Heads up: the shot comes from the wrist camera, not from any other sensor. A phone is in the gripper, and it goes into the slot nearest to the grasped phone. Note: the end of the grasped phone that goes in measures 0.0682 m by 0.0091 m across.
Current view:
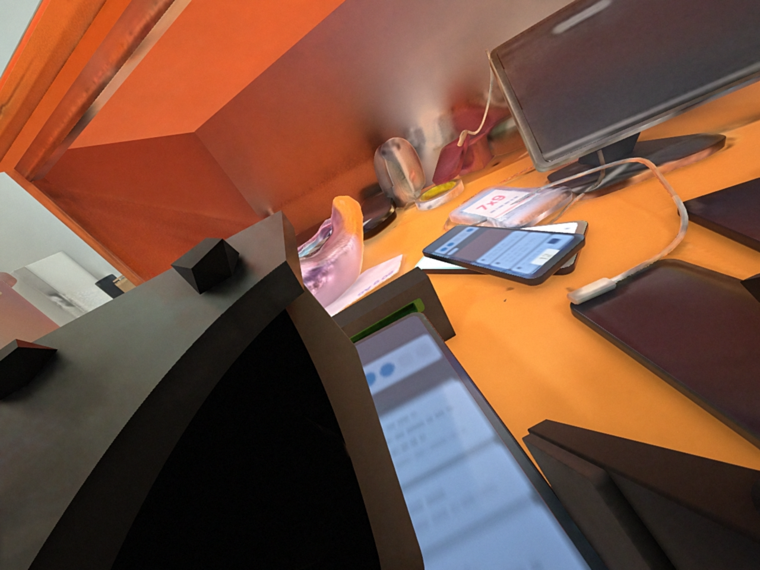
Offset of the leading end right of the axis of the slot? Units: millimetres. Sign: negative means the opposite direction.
-2.7
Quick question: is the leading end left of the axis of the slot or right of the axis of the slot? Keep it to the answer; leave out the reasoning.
Left
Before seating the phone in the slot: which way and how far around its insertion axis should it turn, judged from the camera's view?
counterclockwise 2°
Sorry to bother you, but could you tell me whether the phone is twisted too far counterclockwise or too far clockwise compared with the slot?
Clockwise
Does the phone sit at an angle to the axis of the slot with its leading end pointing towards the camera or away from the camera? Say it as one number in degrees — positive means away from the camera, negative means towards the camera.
0
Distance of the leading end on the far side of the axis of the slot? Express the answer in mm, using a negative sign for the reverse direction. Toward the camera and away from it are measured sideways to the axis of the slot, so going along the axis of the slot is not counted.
-15.8
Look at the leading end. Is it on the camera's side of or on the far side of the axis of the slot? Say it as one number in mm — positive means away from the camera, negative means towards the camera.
-15.8
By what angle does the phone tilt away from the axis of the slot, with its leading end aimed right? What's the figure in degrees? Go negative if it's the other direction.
0
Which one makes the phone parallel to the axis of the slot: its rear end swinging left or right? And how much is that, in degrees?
0 degrees
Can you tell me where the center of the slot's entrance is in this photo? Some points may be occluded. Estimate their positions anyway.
(377, 329)
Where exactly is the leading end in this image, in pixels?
(376, 336)
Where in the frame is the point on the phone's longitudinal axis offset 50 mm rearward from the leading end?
(396, 396)
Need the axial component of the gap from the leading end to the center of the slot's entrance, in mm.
28.6 mm
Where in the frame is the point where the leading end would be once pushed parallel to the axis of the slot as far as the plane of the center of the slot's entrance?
(368, 314)
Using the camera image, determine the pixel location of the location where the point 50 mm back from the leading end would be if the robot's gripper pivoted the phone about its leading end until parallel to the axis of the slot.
(397, 396)
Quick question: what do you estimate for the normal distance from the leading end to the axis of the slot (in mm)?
16.0 mm
